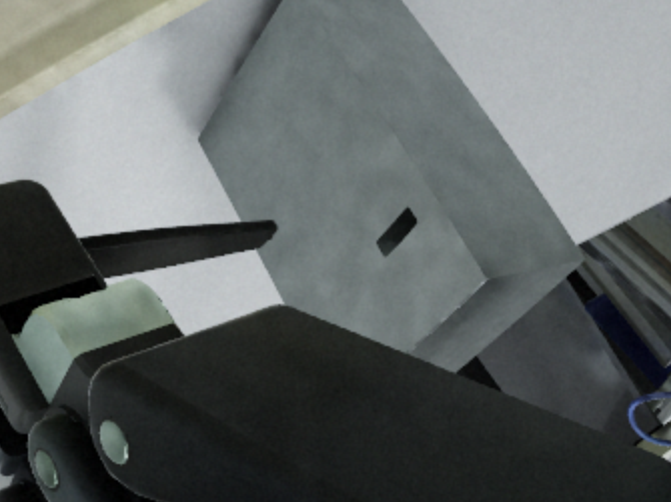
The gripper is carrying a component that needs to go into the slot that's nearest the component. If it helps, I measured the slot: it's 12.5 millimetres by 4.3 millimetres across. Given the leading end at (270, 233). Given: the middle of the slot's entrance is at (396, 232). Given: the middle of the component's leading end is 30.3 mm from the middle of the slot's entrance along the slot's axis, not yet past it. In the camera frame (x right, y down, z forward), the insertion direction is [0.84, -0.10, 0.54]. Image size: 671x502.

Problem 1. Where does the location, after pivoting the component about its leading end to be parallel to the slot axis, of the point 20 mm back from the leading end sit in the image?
(181, 243)
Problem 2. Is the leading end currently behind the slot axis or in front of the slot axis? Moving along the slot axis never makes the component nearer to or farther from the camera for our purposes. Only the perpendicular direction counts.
behind
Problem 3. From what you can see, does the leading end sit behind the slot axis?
yes
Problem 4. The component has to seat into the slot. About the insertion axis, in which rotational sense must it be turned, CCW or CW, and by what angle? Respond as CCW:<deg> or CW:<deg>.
CCW:6
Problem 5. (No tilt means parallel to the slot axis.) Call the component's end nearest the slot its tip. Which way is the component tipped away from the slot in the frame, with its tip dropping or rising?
rising
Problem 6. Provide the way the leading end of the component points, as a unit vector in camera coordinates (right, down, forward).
[0.83, -0.14, 0.54]
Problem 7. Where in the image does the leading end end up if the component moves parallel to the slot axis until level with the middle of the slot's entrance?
(383, 221)
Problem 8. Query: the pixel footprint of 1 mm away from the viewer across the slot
3.5
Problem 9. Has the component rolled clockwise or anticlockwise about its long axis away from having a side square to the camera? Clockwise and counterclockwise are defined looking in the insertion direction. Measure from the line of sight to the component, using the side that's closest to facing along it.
anticlockwise
